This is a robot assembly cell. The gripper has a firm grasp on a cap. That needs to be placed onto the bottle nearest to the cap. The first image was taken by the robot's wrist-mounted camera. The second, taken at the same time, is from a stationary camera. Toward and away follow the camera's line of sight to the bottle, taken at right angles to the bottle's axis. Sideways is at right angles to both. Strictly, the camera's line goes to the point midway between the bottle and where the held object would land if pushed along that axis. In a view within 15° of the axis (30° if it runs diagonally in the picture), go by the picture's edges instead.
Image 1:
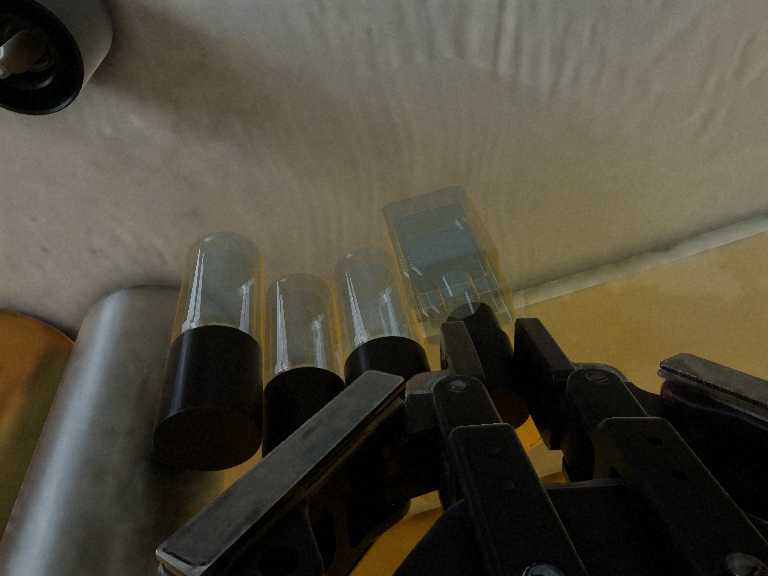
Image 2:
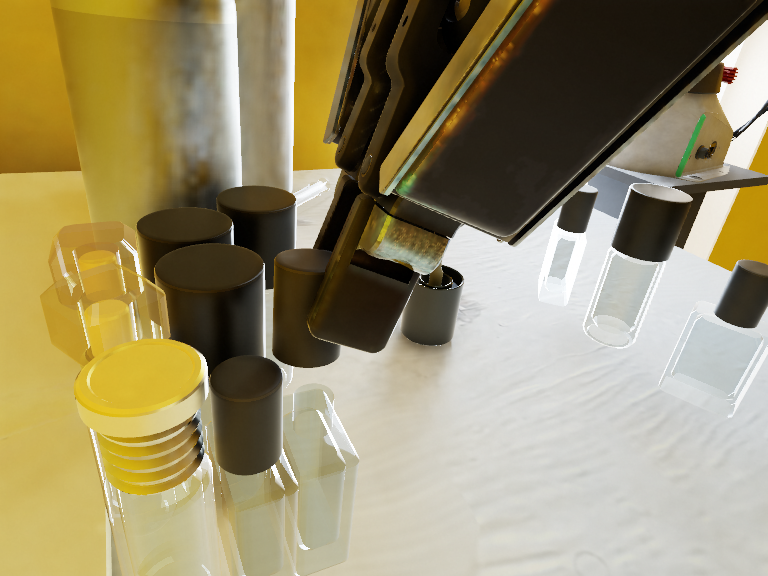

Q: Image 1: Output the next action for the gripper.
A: Swing the cap's back end 5° right and 4° farther from the camera, pivoting on its leading end. Shift the cap 3.0 mm closer to the camera. Then slide it straight on.
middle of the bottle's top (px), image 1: (462, 304)
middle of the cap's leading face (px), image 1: (480, 348)
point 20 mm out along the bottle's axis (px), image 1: (479, 345)
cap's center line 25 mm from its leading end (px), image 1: (496, 408)
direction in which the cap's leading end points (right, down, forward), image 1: [-0.04, -0.61, 0.79]
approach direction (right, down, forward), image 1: [-0.16, -0.63, 0.76]
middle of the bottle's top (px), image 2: (313, 396)
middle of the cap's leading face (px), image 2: (306, 350)
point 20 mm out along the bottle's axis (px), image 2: (316, 342)
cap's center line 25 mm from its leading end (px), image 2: (311, 267)
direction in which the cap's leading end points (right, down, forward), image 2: [-0.10, 0.92, 0.38]
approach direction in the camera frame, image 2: [-0.10, 0.87, 0.48]
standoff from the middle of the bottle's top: 18.5 mm
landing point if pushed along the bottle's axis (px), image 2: (305, 400)
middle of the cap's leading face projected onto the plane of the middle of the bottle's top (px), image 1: (465, 310)
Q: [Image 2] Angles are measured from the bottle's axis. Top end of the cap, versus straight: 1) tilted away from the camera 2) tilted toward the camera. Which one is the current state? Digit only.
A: 1
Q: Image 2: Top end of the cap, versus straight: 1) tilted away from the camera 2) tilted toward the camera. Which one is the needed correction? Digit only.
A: 2
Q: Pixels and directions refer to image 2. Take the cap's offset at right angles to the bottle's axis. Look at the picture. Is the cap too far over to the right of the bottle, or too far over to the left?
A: left
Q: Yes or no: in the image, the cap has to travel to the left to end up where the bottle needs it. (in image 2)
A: No
